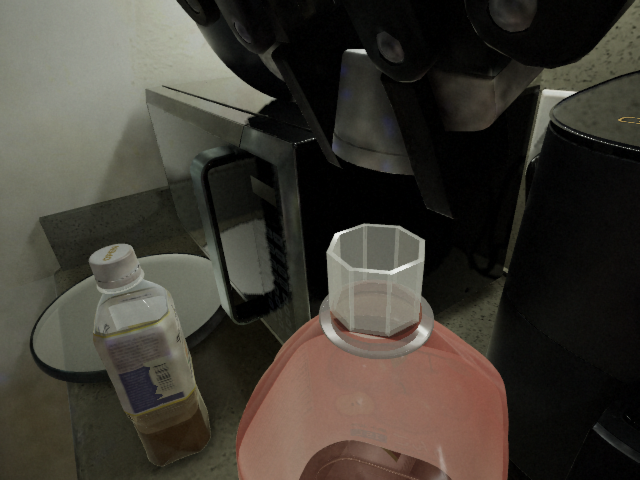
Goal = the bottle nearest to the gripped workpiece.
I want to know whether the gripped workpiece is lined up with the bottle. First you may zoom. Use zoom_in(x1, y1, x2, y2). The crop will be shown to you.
zoom_in(290, 80, 500, 290)
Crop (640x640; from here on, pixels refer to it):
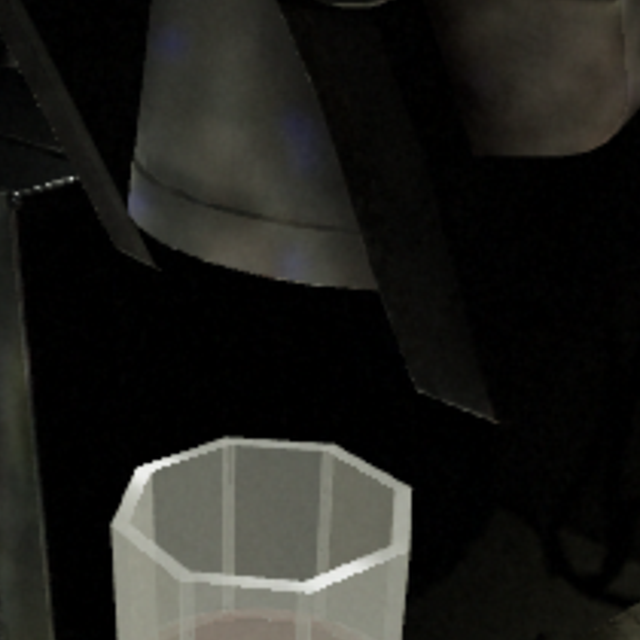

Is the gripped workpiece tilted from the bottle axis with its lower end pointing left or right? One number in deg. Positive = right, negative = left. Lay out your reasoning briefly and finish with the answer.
Lower end at [314, 228]
10 mm back along its center line: [334, 104]
If it were straight, that would be at [318, 104]
The difference has a component of 16.1 px right
At about 12.92 px/mm, that's 16.1 / 12.92 = 1.2 mm
Its top leans asin(1.2 / 10) = 7° that way, so its lower end points left
Answer: -7

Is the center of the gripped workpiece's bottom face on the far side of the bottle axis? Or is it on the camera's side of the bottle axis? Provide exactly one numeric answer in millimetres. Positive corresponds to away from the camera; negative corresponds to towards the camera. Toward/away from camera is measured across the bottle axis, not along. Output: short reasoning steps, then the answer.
Lower end at [314, 228], bottle at [263, 506]
Gap along the axis ≈ 21.2 mm
Pushed straight on, it lands at [306, 454]
Its miss has a component of 52.6 px away from the camera
Scale that way ≈ 5.48 px/mm
Offset = 52.6 / 5.48 = 9.6 mm
Answer: 9.6

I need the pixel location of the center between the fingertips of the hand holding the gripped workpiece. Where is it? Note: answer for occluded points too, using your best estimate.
[364, 253]

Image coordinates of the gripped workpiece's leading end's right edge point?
[509, 250]

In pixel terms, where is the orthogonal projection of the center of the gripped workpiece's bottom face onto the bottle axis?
[267, 267]
